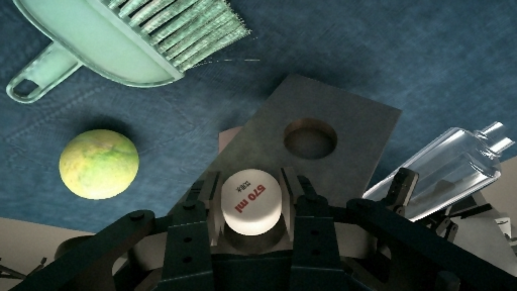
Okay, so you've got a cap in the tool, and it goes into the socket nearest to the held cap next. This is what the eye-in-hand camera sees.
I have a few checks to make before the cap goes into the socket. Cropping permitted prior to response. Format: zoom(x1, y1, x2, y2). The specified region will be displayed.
zoom(180, 141, 330, 291)
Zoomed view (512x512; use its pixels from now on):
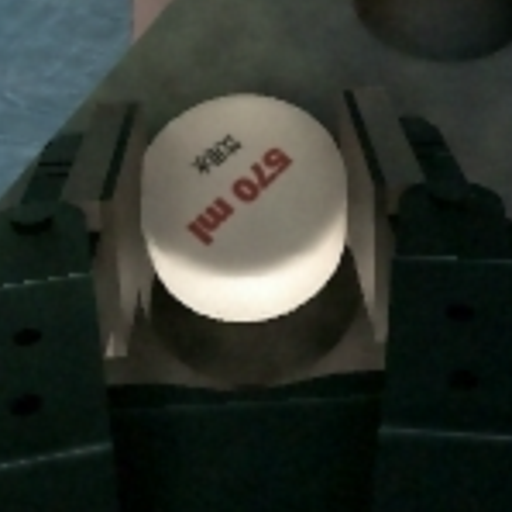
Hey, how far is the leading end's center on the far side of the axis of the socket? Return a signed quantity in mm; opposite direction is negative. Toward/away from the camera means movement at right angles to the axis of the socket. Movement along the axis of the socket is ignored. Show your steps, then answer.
Leading end at (247, 229), socket at (252, 270)
Gap along the axis ≈ 2.7 mm
Pushed straight in, it lands at (248, 236)
Its miss has a component of 34.1 px away from the camera
Scale that way ≈ 5.67 px/mm
Offset = 34.1 / 5.67 = 6.0 mm
Answer: 6.0
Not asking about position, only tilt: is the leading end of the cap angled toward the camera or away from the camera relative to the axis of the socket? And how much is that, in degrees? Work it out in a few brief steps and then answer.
If it were straight, the cap would be seen about 26° from end-on
It's seen about 26° from end-on
Its back end leans 26 - 26 = 0°
Answer: 0 deg
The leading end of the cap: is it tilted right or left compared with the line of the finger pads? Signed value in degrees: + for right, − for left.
2
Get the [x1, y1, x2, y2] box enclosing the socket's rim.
[140, 171, 364, 383]
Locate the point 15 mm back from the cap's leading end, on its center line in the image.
(240, 186)
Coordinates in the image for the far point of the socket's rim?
(236, 171)
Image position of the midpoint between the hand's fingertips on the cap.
(244, 167)
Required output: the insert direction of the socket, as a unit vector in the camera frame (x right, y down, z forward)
[0.05, 0.61, 0.79]
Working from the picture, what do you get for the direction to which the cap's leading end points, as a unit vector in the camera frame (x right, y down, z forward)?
[0.05, 0.61, 0.79]
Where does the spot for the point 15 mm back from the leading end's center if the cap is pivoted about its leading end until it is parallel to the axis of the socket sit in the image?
(240, 186)
